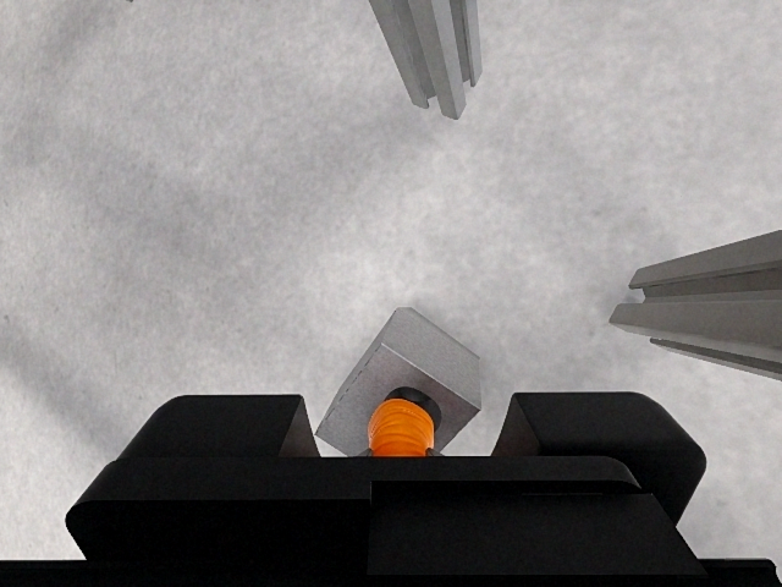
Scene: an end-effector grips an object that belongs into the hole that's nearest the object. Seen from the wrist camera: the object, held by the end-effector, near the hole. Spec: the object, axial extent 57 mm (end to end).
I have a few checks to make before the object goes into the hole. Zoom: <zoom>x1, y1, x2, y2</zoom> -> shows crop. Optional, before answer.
<zoom>340, 350, 490, 500</zoom>
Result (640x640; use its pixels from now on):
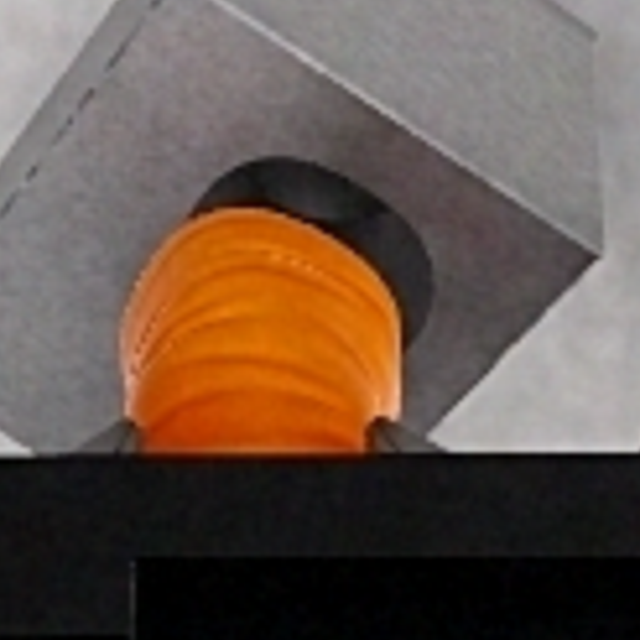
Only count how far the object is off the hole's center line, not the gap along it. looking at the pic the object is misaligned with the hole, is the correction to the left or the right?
to the right
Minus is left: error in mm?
-3 mm
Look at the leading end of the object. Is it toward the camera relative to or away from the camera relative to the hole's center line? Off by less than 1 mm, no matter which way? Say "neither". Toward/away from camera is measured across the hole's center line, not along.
toward
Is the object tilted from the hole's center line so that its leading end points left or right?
left
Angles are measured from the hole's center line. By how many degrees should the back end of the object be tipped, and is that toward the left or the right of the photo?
8°, toward the left.
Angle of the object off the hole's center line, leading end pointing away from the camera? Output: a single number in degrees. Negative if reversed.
8
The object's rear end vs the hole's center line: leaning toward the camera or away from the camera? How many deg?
toward, 8 degrees
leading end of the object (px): (255, 329)
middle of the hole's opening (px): (295, 275)
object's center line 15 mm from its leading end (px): (254, 415)
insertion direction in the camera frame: [0.19, -0.34, 0.92]
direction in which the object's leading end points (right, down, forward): [0.03, -0.24, 0.97]
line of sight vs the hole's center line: 39 degrees
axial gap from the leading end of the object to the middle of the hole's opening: 0.015 m
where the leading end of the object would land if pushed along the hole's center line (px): (275, 246)
